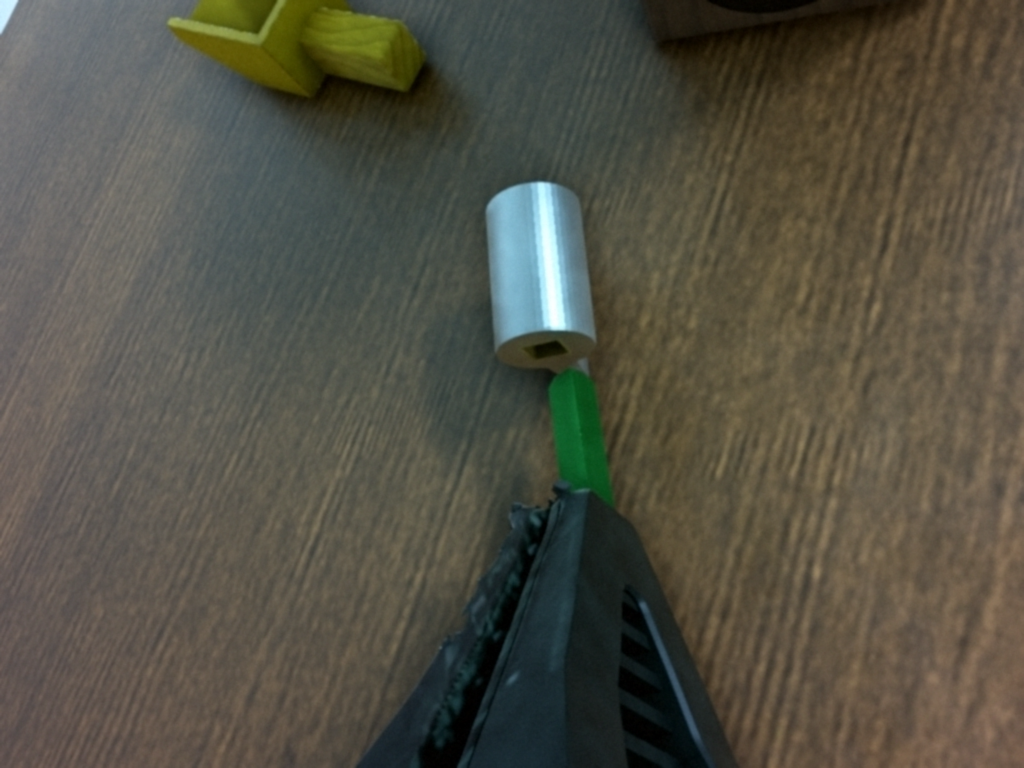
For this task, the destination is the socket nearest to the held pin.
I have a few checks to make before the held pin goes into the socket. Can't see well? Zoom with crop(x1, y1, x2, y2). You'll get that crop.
crop(460, 340, 680, 560)
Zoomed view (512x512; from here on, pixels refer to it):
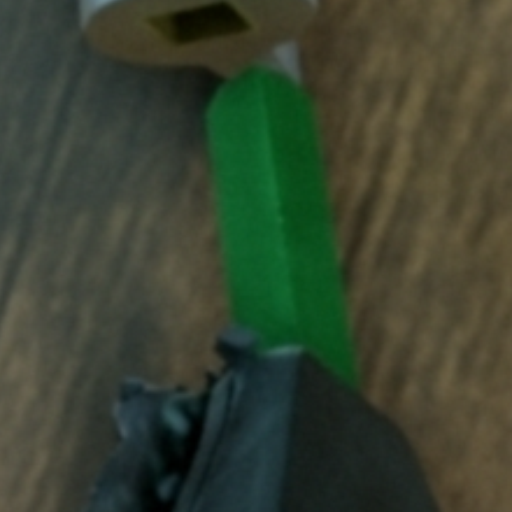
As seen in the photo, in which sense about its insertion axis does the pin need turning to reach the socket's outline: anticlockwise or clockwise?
clockwise
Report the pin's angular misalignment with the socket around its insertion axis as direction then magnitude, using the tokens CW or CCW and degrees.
CCW 28
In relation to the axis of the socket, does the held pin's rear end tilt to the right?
yes
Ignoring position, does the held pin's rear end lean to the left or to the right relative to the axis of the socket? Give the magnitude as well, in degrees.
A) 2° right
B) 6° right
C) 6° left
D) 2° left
A
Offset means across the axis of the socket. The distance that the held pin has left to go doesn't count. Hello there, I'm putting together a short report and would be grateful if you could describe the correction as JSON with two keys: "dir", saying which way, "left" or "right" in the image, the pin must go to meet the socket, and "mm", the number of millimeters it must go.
{"dir": "left", "mm": 3.8}
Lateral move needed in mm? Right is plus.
-3.8 mm
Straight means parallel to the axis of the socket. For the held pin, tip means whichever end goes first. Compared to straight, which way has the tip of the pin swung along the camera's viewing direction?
Away from the camera
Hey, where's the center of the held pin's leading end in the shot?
[255, 78]
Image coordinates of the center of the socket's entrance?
[199, 24]
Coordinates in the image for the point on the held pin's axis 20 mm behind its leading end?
[290, 323]
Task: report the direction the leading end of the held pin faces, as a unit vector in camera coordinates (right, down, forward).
[-0.08, -0.86, 0.50]
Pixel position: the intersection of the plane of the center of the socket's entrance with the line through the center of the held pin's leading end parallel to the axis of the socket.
[248, 18]
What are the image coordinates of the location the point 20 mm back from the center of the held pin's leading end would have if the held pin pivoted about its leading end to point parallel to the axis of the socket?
[281, 338]
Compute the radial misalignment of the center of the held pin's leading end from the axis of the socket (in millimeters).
3.8 mm
